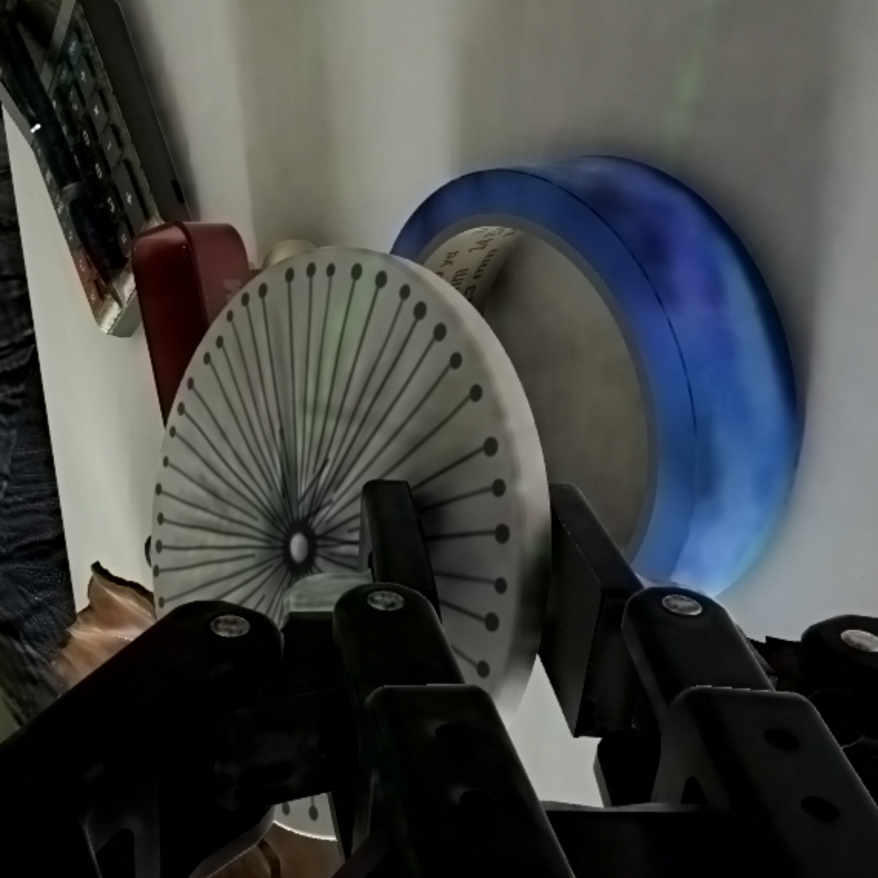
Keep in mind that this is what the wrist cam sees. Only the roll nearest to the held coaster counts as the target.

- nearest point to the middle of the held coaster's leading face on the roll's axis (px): x=307, y=471
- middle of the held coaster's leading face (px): x=328, y=540
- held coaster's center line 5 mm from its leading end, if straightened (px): x=305, y=548

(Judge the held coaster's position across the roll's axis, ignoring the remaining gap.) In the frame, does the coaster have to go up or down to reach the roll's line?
It has to go up in the frame.

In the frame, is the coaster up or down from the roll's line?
It's down from the line in the frame.
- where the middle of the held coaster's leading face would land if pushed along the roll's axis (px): x=522, y=481
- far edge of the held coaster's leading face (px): x=180, y=563
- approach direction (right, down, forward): [0.87, -0.25, 0.42]
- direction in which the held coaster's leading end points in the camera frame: [0.80, 0.02, 0.60]

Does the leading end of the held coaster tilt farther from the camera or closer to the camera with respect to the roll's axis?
farther

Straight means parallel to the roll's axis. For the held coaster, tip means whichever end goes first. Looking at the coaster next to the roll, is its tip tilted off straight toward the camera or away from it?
Its tip is tilted off away from the camera.
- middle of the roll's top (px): x=502, y=418
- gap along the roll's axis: 45 mm
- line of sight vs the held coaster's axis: 51 deg
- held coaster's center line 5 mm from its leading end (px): x=307, y=540
